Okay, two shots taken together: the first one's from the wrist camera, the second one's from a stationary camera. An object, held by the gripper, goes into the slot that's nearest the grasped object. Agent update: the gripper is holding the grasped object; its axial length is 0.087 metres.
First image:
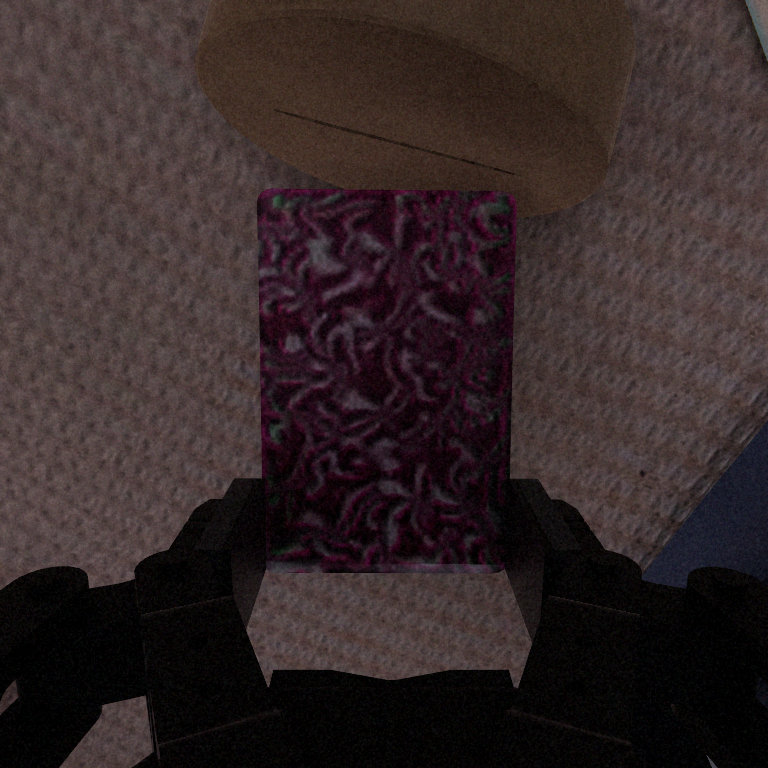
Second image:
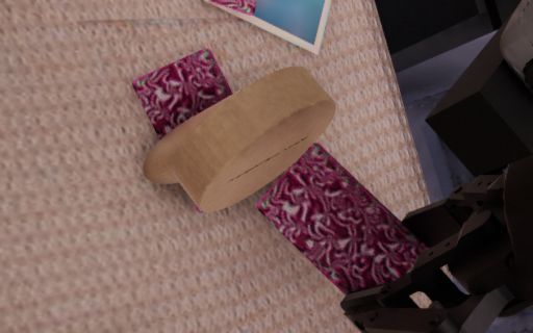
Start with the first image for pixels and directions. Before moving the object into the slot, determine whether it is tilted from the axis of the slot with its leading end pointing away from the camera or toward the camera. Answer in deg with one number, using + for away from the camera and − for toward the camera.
-7
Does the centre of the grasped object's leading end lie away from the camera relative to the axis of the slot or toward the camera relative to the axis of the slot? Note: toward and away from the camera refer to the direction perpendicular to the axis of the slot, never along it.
toward
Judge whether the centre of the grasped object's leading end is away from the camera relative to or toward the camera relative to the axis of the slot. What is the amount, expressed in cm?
toward, 0.45 cm
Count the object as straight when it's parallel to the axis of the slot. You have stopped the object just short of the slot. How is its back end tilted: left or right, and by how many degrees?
Right, 14°
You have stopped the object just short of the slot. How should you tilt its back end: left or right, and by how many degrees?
Left, 14°
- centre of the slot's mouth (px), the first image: [398, 143]
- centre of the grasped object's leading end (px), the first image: [387, 189]
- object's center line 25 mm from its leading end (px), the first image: [387, 304]
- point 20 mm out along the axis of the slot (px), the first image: [376, 228]
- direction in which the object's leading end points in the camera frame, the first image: [0.01, -0.99, -0.11]
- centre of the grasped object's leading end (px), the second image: [286, 172]
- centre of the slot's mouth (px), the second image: [269, 158]
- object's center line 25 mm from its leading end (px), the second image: [320, 204]
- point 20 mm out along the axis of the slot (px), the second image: [292, 187]
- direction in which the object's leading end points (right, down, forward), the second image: [-0.72, -0.69, 0.00]
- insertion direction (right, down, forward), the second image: [-0.60, -0.76, 0.24]
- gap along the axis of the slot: 1.23 cm
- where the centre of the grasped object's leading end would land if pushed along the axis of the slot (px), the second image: [272, 154]
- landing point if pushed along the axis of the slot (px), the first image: [401, 136]
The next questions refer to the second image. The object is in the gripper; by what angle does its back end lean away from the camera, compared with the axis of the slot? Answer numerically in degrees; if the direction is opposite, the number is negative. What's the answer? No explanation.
+14
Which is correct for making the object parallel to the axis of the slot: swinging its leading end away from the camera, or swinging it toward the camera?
away
